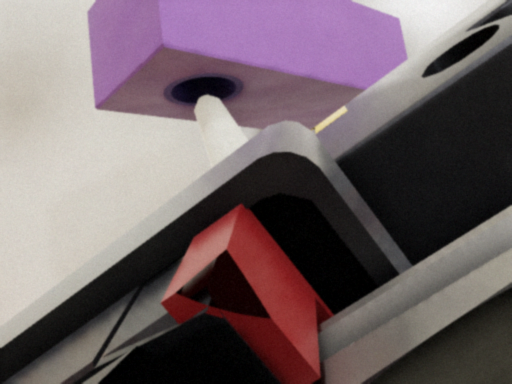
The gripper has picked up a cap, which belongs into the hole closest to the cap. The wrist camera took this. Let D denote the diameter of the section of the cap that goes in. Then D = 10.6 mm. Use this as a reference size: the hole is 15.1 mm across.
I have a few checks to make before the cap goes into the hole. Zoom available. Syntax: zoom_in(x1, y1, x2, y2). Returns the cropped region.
zoom_in(130, 30, 280, 180)
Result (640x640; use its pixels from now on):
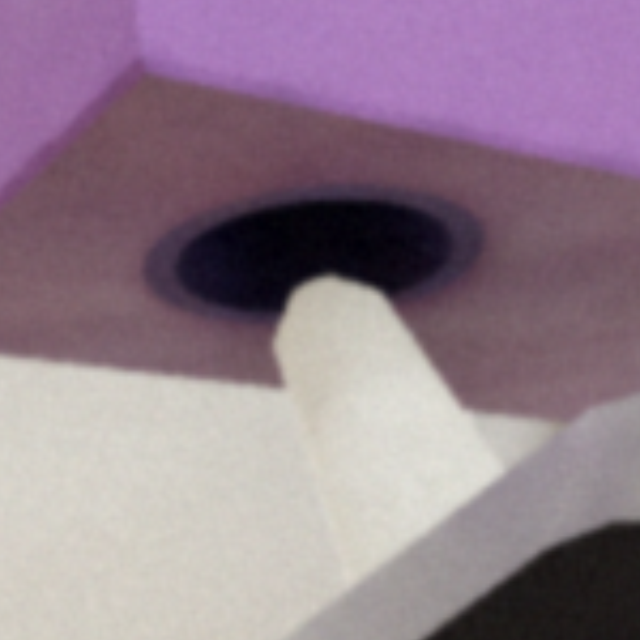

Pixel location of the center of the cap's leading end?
[314, 292]

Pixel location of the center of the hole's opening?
[315, 259]

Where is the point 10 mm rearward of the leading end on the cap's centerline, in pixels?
[391, 448]

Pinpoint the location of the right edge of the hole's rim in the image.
[454, 244]

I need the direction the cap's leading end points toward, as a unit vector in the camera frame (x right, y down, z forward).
[-0.43, -0.87, 0.23]

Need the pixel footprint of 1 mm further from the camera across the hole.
7.3

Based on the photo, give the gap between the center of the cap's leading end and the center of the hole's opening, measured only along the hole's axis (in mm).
2

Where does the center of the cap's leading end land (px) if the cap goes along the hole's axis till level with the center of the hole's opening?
[309, 257]

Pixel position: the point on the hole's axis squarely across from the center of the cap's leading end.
[319, 294]

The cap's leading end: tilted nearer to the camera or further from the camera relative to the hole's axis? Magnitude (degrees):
4° further

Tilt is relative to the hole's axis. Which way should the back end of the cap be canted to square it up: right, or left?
It should be canted left.

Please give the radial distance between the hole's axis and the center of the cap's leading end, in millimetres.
0

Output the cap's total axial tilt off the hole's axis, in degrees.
18
